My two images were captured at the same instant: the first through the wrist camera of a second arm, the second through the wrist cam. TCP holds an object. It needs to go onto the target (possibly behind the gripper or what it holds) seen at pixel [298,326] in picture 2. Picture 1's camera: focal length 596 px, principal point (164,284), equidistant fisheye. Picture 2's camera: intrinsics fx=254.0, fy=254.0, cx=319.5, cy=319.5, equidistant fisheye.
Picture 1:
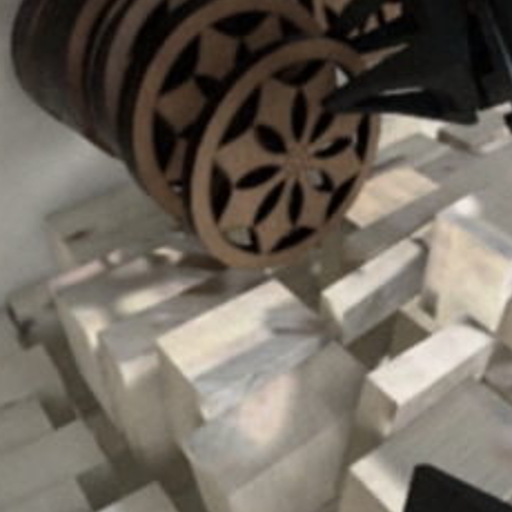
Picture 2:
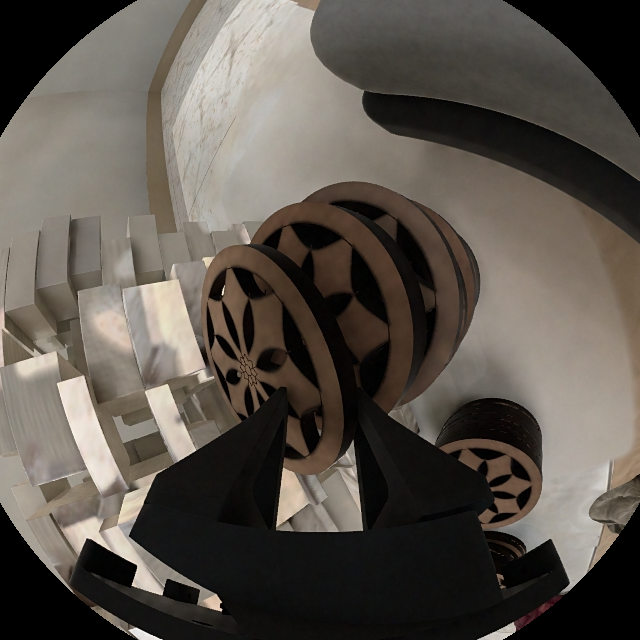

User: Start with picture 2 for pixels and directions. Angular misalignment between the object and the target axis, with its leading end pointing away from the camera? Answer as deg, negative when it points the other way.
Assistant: -1.0

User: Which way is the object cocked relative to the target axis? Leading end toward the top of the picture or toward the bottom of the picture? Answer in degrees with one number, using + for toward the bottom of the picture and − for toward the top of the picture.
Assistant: -1.3

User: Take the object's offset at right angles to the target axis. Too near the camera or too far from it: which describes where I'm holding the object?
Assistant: Too far from it.
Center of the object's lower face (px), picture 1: (285,154)
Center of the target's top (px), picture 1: (245,114)
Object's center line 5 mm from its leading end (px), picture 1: (291,158)
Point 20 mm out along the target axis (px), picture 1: (268,126)
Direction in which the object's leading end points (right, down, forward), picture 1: [-0.51, -0.53, 0.68]
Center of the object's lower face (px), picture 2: (262,364)
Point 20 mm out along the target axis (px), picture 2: (270,334)
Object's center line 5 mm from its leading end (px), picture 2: (255,367)
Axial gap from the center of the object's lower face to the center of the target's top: 19.3 mm
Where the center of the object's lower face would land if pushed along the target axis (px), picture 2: (287,355)
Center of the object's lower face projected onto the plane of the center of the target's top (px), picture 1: (264,141)

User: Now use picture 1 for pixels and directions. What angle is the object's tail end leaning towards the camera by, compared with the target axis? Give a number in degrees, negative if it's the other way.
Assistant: -1.7

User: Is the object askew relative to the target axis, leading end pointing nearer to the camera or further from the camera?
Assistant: Nearer
